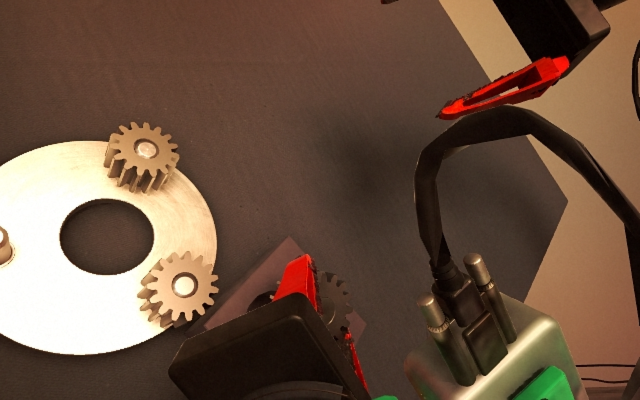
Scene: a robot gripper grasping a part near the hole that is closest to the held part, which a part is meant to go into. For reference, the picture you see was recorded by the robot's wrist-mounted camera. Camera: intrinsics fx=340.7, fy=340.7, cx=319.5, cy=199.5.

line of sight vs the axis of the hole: 30.7°
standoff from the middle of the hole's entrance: 2.9 cm
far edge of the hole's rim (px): x=304, y=316

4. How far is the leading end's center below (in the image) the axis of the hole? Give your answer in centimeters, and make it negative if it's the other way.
-0.9

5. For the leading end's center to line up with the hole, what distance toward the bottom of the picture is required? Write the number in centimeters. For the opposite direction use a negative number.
0.9

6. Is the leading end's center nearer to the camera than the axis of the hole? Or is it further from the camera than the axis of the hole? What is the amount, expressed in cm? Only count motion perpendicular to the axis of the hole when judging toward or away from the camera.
0.2 cm further
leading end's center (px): x=299, y=302

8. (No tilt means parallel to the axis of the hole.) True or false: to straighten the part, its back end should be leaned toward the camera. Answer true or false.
false
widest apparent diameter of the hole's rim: 75 px
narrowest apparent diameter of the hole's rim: 61 px

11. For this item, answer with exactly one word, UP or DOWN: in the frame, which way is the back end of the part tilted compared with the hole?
DOWN

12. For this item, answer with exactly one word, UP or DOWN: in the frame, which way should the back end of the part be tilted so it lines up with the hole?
UP
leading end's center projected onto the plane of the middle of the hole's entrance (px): x=275, y=311
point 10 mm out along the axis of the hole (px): x=284, y=323
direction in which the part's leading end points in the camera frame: [-0.58, 0.05, 0.82]
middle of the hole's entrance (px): x=276, y=326
